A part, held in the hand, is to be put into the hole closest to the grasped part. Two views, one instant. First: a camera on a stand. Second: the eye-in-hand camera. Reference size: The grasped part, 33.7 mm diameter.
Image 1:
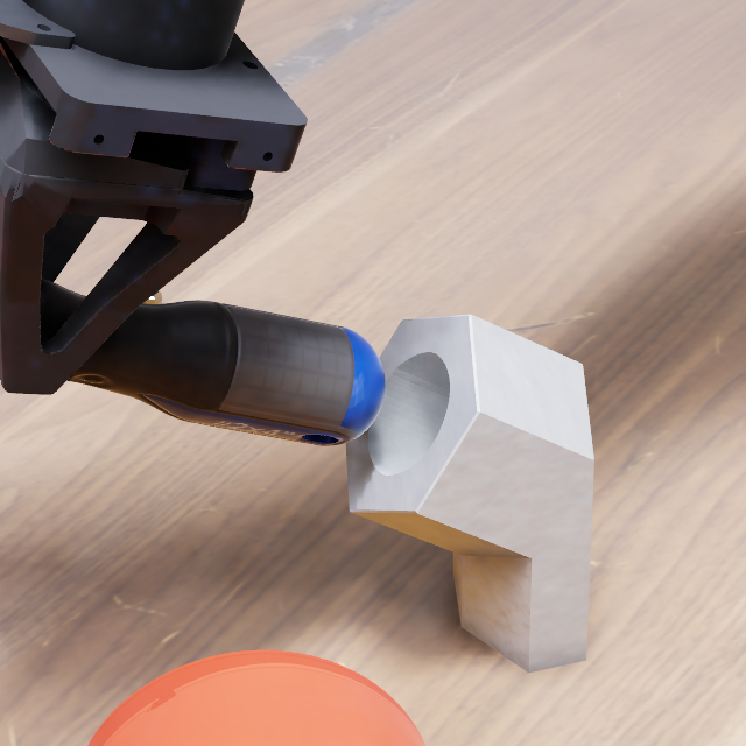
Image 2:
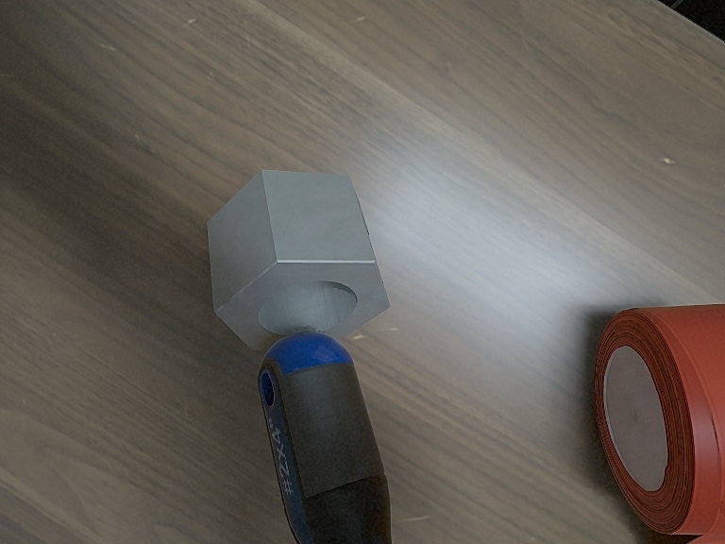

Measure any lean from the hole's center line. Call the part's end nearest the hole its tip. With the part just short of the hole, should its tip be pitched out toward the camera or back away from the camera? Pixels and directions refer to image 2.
Back away from the camera
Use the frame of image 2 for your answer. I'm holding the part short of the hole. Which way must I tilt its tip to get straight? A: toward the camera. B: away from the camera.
B
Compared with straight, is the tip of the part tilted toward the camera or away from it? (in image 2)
The tip is tilted 10° toward the camera.
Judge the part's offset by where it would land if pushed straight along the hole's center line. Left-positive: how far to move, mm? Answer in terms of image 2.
-5.9 mm
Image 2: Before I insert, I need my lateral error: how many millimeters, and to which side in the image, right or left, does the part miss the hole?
5.9 mm, left
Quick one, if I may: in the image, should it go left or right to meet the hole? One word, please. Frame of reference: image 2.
right
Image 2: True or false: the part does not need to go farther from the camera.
True
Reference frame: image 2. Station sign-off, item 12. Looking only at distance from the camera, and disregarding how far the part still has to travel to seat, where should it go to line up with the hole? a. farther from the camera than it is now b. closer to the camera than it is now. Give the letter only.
b
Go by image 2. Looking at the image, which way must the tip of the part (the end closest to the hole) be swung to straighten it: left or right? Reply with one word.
right
